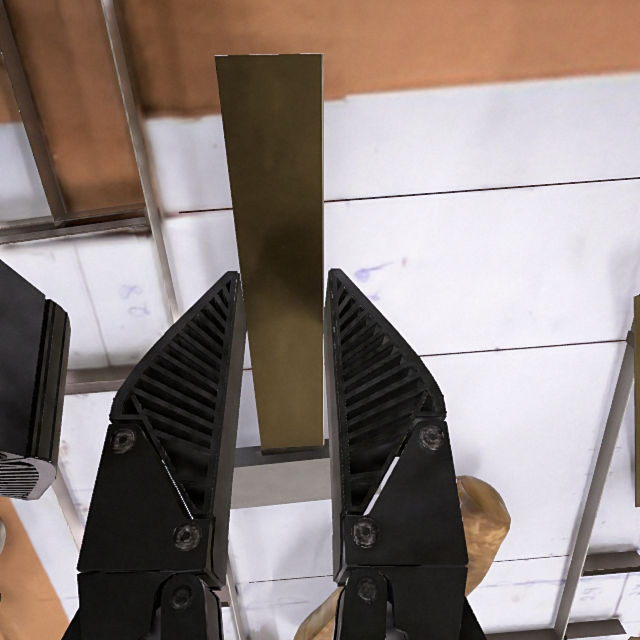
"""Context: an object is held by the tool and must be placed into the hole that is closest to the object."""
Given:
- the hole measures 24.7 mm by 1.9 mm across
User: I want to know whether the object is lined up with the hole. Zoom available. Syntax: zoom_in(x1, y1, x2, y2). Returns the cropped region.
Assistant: zoom_in(200, 240, 440, 480)
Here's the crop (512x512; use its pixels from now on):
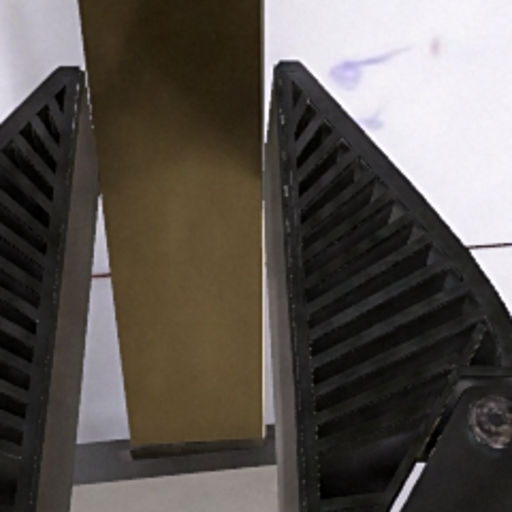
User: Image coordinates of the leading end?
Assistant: [198, 440]
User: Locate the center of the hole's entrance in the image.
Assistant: [198, 448]
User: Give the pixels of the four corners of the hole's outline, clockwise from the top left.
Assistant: [129, 450], [266, 436], [267, 445], [129, 460]
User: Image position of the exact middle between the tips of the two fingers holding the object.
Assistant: [179, 128]
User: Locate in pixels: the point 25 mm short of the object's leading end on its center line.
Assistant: [192, 341]
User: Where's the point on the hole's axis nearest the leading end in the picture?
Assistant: [197, 441]
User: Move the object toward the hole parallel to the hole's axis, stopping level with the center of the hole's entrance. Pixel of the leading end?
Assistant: [199, 446]
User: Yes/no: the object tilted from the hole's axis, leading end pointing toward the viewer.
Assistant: yes
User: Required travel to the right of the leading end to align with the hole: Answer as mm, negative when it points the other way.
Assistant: 0
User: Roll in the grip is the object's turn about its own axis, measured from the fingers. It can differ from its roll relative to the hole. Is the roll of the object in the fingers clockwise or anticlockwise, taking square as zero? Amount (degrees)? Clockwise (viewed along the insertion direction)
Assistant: 2° anticlockwise
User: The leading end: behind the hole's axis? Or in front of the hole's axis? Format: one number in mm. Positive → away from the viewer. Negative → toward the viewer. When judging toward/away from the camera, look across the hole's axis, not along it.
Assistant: 0
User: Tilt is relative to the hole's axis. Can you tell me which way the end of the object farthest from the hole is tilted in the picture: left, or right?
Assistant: Right
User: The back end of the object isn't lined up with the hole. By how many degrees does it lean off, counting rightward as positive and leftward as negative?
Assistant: +7°
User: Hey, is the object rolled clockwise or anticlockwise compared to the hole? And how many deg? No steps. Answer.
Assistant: 0°
